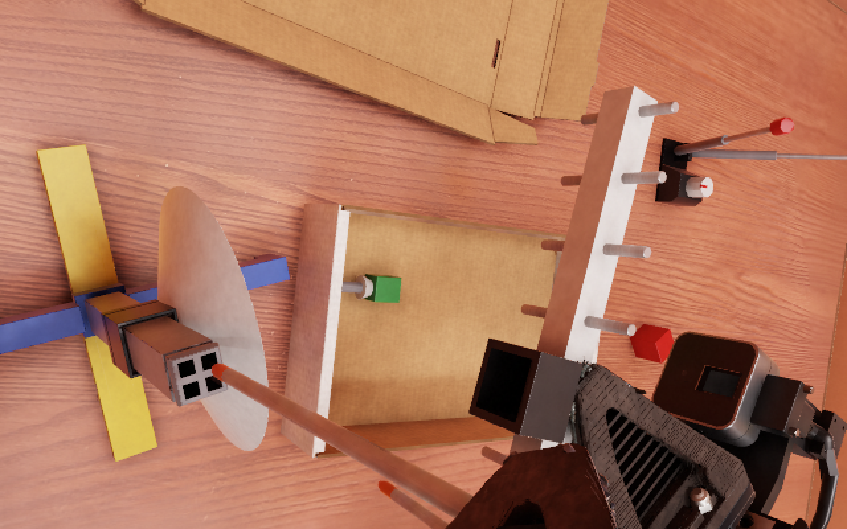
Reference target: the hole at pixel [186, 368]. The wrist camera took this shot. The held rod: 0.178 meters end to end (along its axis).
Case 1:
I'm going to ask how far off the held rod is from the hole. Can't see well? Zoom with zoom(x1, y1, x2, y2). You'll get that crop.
zoom(120, 300, 260, 440)
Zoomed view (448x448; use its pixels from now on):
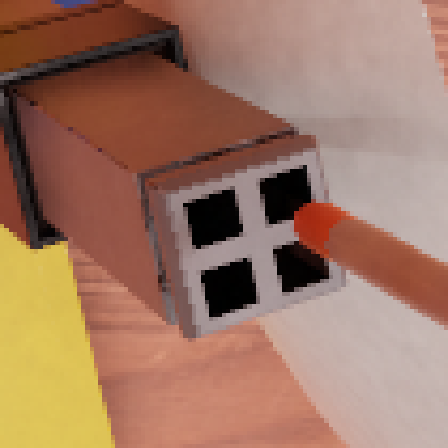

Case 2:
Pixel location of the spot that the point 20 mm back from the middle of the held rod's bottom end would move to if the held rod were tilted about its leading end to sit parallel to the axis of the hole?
[362, 258]

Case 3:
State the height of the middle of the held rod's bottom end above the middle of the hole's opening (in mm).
17.0

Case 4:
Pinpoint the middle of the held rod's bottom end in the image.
[305, 217]

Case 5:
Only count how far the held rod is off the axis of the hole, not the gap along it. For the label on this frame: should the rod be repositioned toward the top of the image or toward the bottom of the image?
Bottom

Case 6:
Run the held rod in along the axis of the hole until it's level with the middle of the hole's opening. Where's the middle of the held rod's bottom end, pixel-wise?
[262, 186]

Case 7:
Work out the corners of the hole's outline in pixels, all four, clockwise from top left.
[182, 202], [234, 186], [244, 234], [193, 250]

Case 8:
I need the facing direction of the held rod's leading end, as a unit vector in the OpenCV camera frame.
[-0.59, -0.06, 0.81]

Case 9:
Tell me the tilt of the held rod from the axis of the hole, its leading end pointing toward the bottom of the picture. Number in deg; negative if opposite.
1

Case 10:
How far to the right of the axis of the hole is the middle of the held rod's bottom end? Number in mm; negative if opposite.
5.8

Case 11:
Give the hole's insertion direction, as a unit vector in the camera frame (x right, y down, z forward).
[-0.56, -0.09, 0.83]

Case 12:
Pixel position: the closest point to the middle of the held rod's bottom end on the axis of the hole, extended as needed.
[254, 251]

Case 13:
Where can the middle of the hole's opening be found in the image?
[213, 218]
